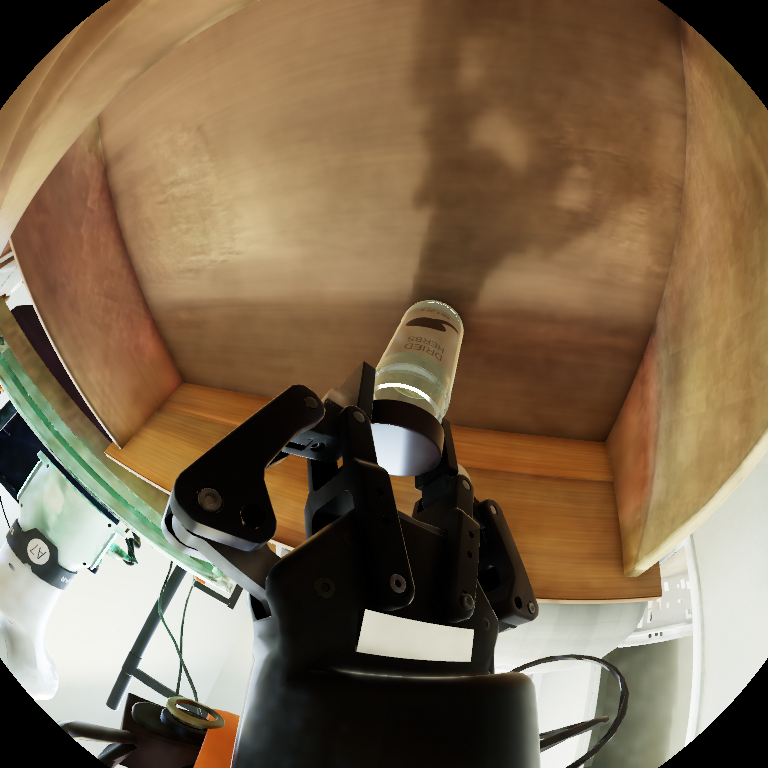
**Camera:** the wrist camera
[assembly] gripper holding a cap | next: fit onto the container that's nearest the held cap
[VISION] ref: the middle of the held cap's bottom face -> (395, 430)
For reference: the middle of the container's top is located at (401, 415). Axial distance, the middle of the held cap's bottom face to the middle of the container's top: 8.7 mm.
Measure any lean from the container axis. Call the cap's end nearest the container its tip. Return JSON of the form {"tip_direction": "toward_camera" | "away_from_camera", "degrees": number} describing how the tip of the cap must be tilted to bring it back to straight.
{"tip_direction": "away_from_camera", "degrees": 6}

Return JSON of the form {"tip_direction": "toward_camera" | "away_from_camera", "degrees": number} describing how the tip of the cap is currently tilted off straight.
{"tip_direction": "toward_camera", "degrees": 6}

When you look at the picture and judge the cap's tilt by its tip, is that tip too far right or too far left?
The tip is too far left.
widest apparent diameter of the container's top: 81 px
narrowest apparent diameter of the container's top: 55 px
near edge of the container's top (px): (411, 386)
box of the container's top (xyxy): [362, 383, 441, 442]
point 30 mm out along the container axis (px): (382, 465)
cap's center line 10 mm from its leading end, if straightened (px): (389, 447)
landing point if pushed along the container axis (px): (400, 417)
